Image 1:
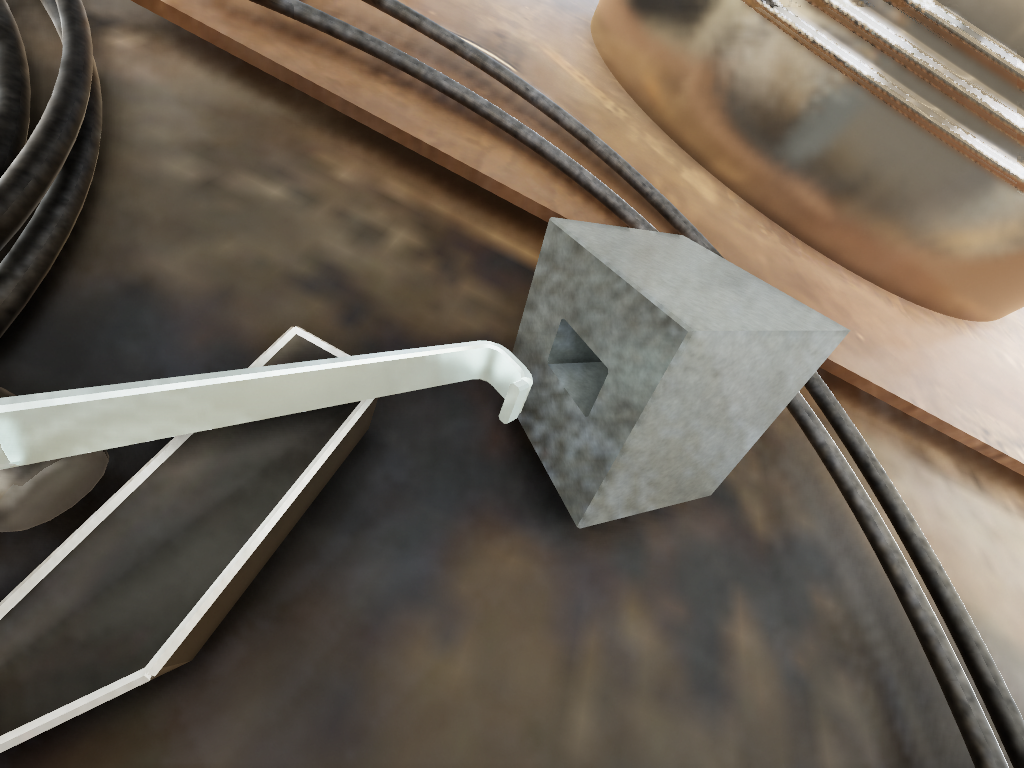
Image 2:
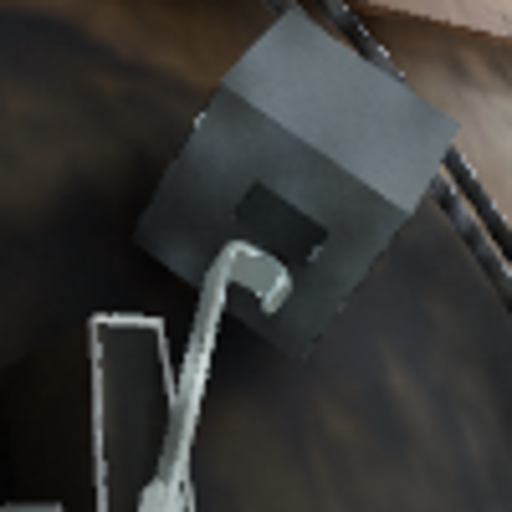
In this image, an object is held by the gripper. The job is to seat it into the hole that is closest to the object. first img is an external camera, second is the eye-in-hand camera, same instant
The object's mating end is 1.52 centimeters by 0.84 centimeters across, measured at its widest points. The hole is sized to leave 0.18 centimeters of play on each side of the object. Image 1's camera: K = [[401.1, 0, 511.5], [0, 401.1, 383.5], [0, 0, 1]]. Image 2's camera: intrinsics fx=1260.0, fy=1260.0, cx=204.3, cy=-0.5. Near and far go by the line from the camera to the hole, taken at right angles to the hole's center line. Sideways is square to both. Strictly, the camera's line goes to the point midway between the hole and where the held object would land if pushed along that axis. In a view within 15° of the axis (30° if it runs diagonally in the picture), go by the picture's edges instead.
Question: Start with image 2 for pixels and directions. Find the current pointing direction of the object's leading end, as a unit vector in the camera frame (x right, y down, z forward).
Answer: [0.16, -0.43, 0.89]
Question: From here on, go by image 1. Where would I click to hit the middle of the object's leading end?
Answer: (513, 376)
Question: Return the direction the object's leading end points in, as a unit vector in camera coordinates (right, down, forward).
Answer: [0.76, -0.16, 0.62]
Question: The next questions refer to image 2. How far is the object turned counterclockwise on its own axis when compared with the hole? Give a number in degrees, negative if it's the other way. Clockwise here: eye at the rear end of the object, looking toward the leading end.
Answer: 0
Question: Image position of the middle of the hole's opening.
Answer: (279, 224)
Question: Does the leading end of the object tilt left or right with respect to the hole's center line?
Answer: Left
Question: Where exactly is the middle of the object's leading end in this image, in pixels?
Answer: (252, 264)
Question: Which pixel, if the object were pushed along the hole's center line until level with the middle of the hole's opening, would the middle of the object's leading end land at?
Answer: (276, 230)
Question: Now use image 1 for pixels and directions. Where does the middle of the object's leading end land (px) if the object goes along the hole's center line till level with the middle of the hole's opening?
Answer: (571, 373)
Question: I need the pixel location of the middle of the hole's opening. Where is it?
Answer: (574, 366)
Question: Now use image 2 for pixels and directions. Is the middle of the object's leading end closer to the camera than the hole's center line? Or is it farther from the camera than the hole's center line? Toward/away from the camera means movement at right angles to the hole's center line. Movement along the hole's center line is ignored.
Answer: Farther
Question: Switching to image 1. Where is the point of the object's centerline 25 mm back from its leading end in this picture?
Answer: (389, 401)
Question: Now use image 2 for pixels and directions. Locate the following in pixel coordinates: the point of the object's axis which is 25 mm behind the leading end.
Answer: (234, 349)
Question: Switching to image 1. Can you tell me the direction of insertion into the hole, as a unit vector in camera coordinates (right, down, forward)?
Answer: [0.90, -0.06, 0.43]
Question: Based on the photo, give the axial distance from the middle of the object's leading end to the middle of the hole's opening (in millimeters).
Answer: 13.2
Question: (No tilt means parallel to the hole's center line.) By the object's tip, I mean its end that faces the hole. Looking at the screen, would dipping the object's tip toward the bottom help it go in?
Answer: Yes
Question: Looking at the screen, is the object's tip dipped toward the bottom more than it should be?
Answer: No
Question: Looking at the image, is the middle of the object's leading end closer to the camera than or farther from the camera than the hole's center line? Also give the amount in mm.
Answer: 1.2 mm farther
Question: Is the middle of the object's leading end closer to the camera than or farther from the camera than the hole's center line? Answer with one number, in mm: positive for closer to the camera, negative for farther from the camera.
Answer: -1.2
